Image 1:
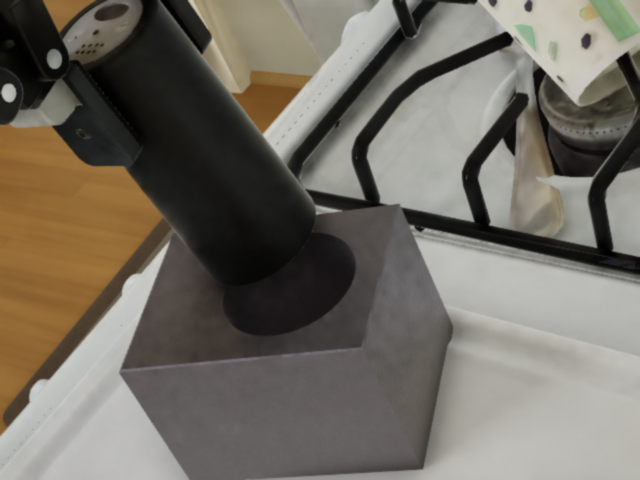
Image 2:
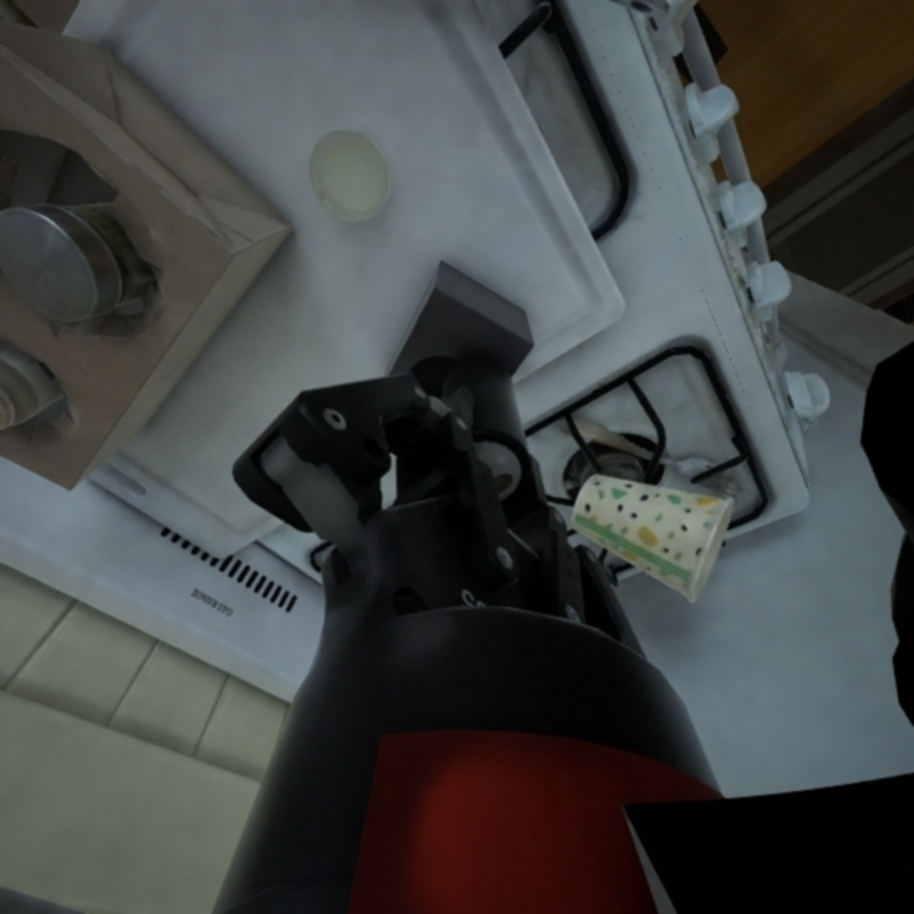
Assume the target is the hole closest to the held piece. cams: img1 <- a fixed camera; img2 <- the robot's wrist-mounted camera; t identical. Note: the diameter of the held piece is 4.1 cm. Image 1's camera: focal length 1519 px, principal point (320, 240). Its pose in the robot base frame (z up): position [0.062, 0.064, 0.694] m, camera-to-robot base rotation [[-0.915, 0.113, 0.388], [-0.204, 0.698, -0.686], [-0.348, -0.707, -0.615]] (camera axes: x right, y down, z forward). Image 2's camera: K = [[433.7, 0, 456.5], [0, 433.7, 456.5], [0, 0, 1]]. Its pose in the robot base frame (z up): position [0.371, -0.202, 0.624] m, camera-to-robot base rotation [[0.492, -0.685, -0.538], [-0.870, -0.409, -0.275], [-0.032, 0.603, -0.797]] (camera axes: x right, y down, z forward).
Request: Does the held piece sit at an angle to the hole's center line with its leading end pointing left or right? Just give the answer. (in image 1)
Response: right
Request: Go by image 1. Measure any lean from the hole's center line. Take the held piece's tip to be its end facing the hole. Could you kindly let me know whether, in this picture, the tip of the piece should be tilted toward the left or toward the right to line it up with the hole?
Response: The tip should be tilted toward the left.
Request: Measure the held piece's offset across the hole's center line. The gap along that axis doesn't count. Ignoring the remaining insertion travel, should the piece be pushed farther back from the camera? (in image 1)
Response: No.
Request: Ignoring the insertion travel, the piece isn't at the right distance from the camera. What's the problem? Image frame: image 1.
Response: It's too far from the camera.
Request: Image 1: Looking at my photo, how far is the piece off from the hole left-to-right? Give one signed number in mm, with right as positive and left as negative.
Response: -1.0 mm
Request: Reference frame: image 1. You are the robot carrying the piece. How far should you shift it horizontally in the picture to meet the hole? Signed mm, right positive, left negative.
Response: +1.0 mm
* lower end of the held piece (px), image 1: (260, 236)
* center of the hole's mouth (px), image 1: (288, 282)
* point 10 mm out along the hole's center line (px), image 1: (276, 260)
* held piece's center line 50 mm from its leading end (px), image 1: (177, 131)
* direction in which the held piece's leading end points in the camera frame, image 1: [0.48, 0.64, 0.61]
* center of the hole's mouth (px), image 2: (440, 391)
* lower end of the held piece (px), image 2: (478, 392)
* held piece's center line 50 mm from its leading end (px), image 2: (479, 429)
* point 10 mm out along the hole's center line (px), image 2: (439, 399)
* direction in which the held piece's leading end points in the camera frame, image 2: [0.03, -0.48, 0.88]
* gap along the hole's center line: 0.0042 m
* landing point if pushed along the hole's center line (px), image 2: (478, 389)
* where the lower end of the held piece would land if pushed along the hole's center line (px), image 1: (265, 246)
